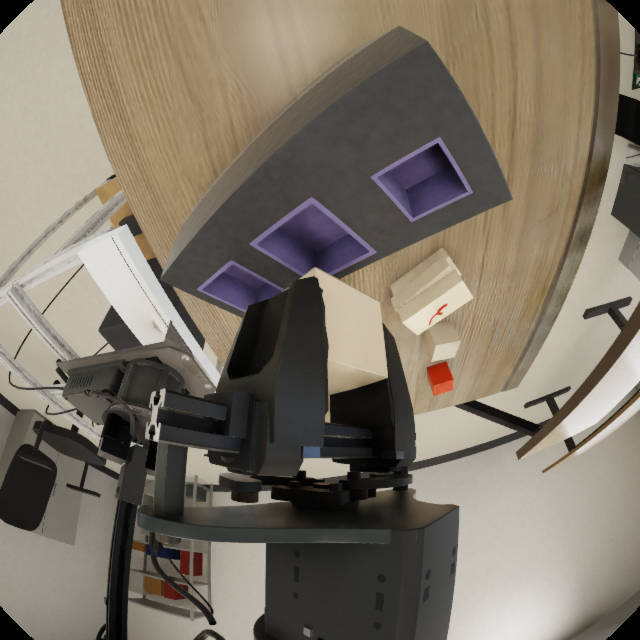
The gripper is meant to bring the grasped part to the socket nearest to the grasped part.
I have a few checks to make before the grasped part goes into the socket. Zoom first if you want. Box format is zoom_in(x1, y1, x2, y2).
zoom_in(190, 150, 410, 370)
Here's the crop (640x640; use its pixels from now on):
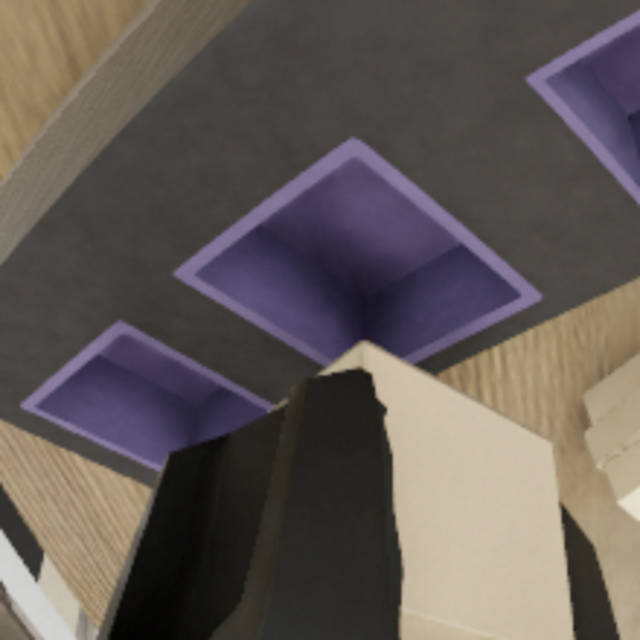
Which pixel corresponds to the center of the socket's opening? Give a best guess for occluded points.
(358, 282)
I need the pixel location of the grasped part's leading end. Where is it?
(384, 441)
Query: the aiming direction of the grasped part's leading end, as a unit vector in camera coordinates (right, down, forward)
[-0.01, -0.87, 0.49]
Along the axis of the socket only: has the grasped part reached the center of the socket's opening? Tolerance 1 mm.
no
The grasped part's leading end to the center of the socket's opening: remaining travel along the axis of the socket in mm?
25.9 mm
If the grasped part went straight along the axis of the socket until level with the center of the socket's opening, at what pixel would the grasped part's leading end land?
(391, 282)
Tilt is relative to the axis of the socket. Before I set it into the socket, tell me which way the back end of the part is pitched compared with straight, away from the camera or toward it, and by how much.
Toward the camera by 1.7°
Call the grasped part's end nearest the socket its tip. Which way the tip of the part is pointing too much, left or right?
It points too much to the left.
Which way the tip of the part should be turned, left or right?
It should be turned to the right.
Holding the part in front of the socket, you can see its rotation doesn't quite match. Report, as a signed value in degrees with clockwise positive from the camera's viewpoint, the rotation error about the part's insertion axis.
-6.2 degrees
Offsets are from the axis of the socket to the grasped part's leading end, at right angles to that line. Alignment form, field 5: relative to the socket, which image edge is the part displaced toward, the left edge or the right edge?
Right edge
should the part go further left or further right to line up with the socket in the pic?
further left
